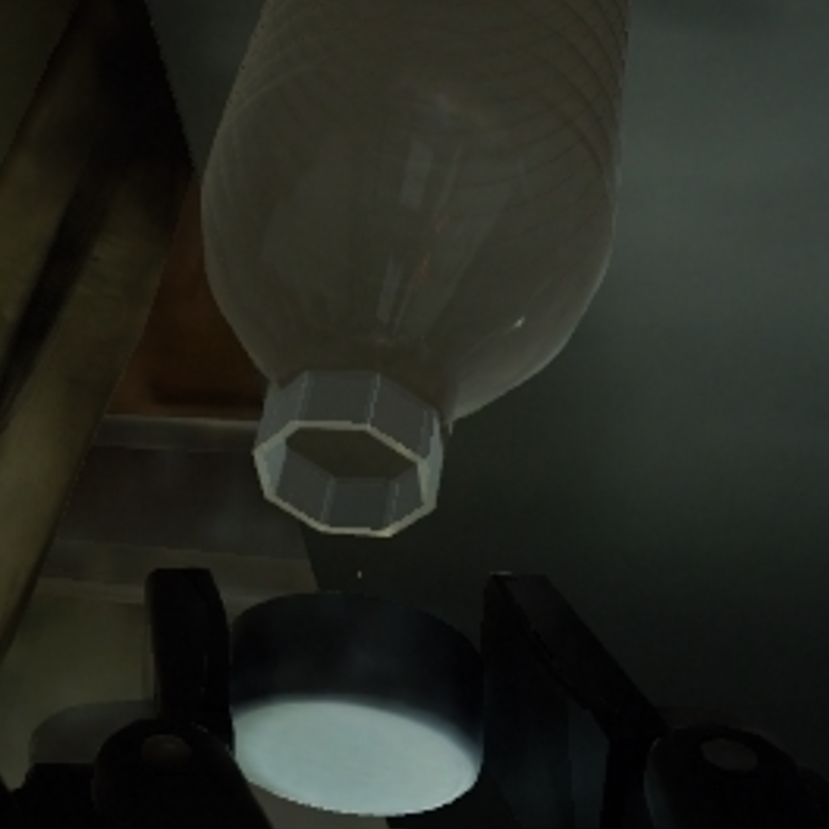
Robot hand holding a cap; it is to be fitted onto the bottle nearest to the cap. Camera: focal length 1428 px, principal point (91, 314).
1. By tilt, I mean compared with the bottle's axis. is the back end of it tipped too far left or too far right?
right
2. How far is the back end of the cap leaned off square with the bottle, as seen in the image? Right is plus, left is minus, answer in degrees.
4°
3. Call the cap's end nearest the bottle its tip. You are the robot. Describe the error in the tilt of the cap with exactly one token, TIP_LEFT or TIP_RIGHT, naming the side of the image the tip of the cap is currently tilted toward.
TIP_LEFT
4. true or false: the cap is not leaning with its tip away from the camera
true
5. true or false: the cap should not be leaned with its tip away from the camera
false
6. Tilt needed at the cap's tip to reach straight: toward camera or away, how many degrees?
Away, 3°
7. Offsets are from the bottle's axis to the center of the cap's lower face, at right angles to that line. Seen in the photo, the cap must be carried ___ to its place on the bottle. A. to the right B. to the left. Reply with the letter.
B
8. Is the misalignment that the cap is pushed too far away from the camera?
No
